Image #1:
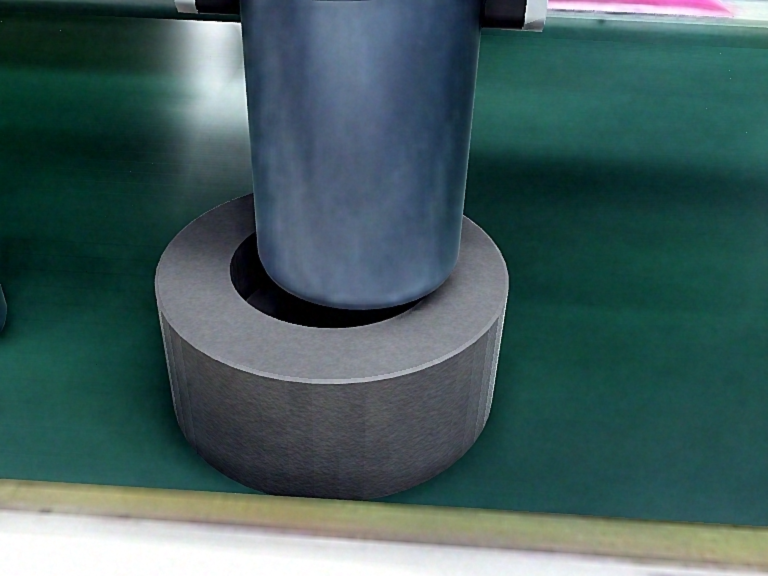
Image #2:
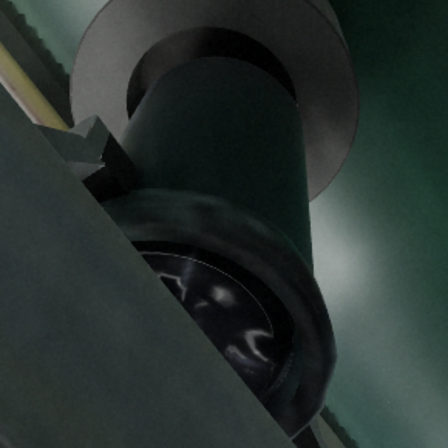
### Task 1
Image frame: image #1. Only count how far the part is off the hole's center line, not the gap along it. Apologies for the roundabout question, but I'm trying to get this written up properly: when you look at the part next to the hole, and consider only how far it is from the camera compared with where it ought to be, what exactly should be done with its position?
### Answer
Move it farther from the camera
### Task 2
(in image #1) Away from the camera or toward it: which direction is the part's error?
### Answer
Toward the camera.
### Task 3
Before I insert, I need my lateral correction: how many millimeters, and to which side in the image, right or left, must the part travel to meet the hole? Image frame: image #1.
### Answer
7.5 mm, left
